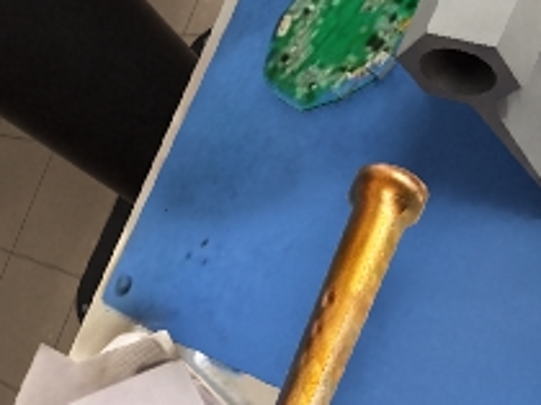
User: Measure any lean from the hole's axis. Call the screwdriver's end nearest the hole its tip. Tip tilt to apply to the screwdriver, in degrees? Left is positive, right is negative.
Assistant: -1.6°
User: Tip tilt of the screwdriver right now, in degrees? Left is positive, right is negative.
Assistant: +1.6°
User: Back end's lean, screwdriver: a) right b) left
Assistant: a
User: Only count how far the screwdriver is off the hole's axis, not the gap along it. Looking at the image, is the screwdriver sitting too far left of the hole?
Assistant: Yes
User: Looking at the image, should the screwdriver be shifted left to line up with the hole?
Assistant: No
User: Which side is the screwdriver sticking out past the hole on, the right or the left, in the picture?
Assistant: left
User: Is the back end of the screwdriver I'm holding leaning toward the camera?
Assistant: Yes.
